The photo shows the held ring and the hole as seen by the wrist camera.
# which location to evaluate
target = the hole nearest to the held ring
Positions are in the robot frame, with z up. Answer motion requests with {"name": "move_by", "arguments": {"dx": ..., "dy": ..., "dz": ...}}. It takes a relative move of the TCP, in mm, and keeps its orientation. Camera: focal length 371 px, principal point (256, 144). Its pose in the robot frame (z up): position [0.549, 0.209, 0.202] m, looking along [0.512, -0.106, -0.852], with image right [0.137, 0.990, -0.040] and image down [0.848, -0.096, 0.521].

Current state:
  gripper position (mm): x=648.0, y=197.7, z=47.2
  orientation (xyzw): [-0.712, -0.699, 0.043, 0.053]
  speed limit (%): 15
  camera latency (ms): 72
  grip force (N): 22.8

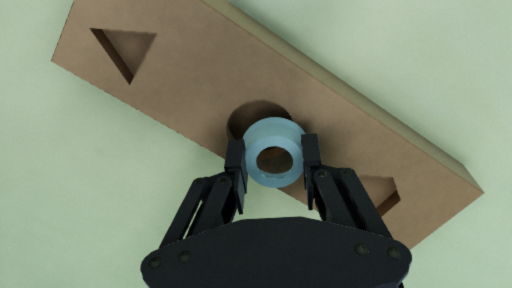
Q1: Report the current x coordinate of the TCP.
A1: 648.0
